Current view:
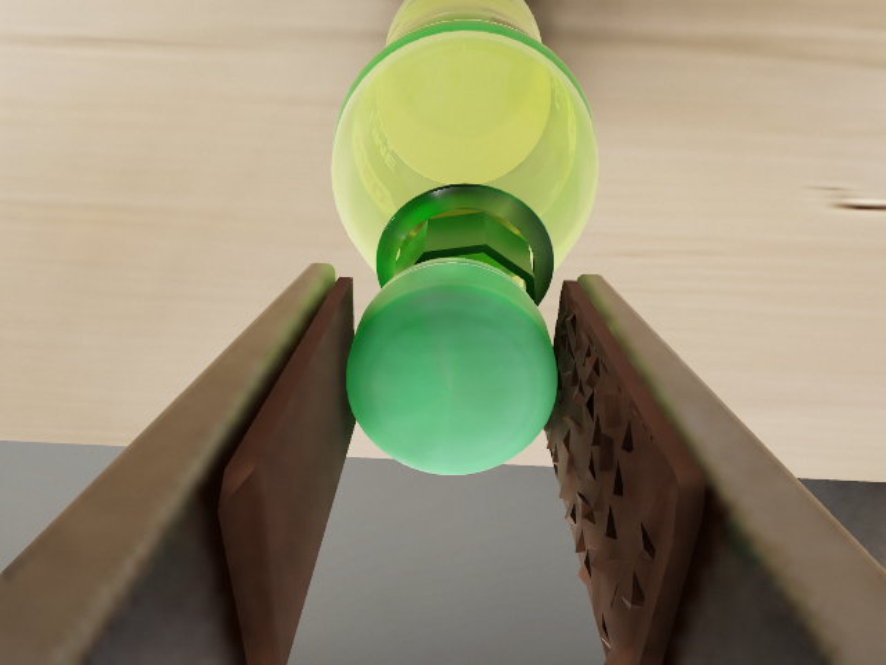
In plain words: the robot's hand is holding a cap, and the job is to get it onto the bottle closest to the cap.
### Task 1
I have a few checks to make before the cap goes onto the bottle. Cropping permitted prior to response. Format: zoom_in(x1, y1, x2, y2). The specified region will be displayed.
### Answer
zoom_in(260, 110, 590, 440)
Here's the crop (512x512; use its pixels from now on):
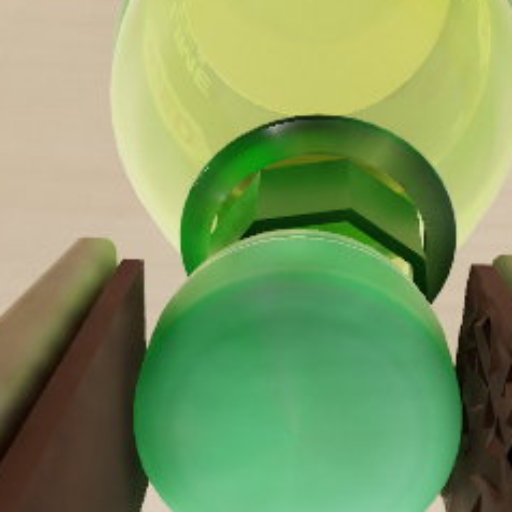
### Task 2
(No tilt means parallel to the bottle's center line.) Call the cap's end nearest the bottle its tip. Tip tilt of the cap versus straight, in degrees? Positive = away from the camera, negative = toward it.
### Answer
+13°
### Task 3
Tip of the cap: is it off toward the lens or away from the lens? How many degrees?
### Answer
Away from the lens, 13°
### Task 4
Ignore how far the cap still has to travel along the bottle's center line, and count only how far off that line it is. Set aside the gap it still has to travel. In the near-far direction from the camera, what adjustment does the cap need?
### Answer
Move it nearer the camera.
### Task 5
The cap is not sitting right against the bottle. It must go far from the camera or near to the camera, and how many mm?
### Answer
Near to the camera, by 3.3 mm.
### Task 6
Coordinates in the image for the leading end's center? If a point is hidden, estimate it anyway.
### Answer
(298, 365)
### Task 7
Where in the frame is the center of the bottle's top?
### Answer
(318, 310)
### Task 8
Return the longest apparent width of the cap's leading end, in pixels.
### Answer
284 px
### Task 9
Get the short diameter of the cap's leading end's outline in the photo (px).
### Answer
257 px
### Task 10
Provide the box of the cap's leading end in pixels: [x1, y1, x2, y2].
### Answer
[156, 229, 441, 485]
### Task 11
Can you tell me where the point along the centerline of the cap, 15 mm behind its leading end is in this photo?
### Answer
(296, 436)
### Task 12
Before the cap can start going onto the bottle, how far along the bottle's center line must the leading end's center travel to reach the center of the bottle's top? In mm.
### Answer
5.3 mm
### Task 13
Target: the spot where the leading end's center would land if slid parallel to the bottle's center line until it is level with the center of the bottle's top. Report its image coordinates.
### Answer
(299, 335)
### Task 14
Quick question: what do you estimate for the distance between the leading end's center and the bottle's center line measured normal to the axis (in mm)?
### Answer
3.8 mm
